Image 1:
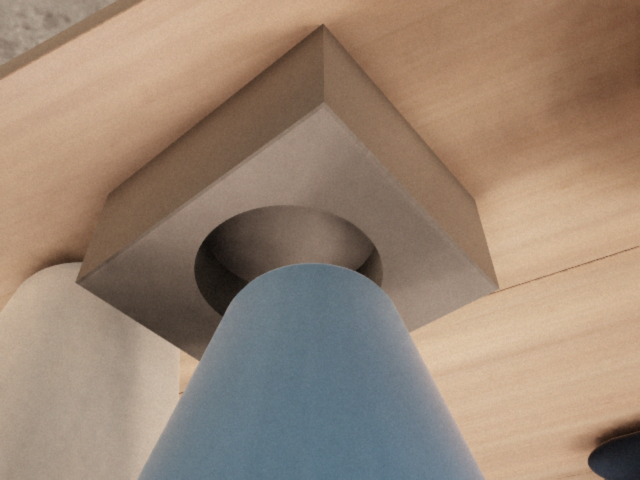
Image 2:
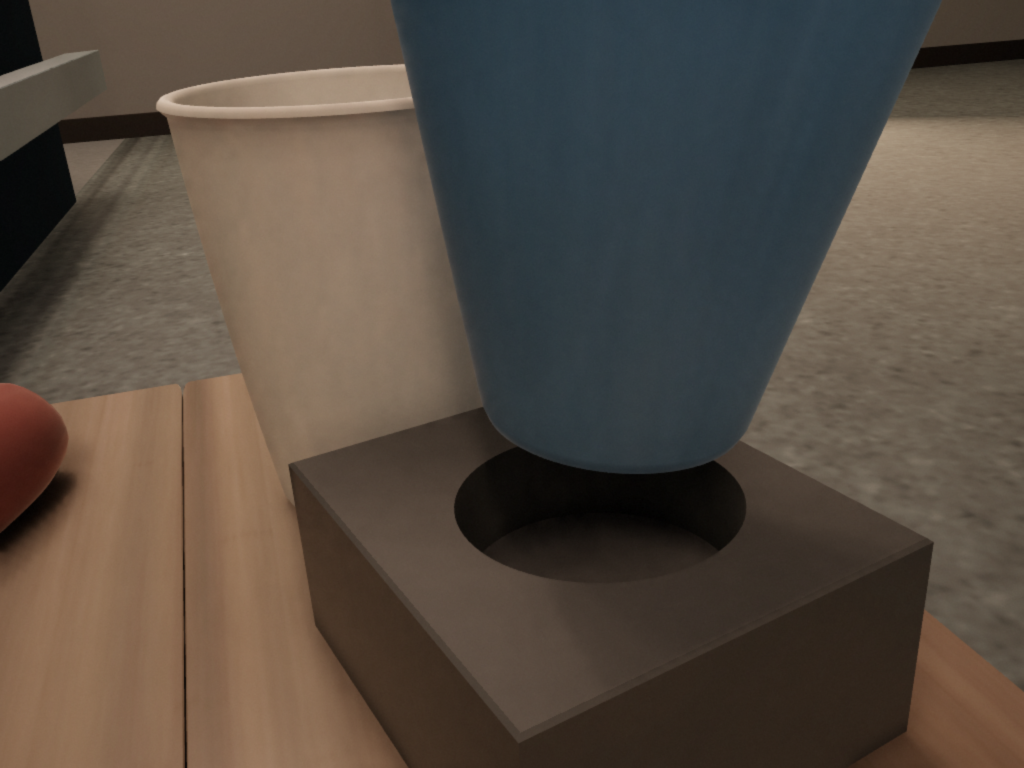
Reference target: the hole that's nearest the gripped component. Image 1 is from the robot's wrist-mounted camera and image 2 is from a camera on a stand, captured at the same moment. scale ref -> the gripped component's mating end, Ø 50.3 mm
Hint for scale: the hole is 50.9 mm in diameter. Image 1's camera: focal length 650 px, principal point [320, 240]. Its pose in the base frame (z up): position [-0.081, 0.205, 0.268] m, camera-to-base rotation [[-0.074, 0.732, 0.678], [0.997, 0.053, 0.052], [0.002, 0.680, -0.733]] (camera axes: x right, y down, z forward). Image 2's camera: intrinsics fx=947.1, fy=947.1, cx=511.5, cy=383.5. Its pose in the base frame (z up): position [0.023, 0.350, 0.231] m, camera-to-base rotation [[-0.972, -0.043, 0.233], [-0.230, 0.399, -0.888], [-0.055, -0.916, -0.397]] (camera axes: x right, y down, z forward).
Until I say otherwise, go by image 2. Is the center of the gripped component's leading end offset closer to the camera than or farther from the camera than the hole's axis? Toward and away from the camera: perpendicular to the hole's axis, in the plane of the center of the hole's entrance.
Closer
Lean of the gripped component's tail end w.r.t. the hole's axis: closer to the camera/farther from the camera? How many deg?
Closer, 1°
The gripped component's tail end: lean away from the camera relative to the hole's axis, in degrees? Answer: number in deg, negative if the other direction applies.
-1
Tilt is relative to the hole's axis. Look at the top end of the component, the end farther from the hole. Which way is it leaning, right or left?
Right
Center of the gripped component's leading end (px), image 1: [312, 324]
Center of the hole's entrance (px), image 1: [288, 277]
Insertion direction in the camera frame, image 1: [0.00, -0.68, 0.73]
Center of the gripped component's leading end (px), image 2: [612, 414]
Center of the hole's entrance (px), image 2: [598, 497]
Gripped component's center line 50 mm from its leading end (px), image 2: [642, 94]
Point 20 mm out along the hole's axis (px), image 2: [595, 394]
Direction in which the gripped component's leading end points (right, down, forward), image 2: [-0.04, 0.91, 0.42]
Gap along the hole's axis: 0.0193 m
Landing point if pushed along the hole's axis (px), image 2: [614, 517]
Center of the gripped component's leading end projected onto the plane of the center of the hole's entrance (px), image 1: [312, 268]
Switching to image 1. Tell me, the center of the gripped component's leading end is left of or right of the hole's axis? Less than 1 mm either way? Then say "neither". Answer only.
Right
